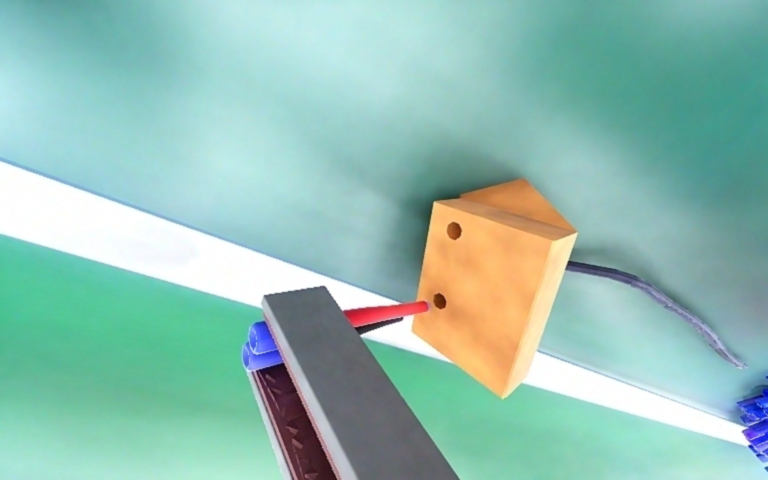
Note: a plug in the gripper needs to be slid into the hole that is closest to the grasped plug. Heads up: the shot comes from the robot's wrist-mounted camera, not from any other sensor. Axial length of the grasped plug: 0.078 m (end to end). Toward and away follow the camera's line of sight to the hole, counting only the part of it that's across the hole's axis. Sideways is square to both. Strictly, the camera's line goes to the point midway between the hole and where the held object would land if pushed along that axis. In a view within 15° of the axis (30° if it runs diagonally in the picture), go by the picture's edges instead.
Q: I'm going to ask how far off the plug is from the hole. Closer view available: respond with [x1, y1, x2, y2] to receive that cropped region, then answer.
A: [370, 250, 470, 350]
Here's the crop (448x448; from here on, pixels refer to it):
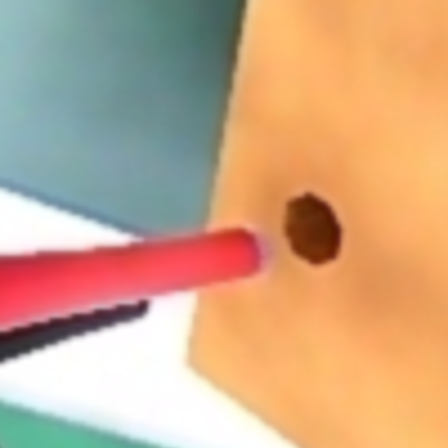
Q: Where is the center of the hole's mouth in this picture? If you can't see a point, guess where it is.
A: (311, 229)
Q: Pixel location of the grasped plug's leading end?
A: (262, 248)
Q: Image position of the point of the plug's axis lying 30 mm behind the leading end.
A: (36, 300)
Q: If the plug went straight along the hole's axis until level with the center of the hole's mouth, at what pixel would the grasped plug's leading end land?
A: (272, 244)
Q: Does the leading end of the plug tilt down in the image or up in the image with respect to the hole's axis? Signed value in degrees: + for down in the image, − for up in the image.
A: 7
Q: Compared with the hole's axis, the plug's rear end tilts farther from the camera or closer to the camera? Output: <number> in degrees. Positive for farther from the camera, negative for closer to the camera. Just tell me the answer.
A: -4
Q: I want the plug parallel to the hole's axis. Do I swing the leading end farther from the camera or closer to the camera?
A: Closer
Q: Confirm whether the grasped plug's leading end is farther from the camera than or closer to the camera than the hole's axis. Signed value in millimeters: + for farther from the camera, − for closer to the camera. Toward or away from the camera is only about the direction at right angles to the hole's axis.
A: 6
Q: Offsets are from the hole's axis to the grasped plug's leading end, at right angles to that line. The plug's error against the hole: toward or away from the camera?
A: Away
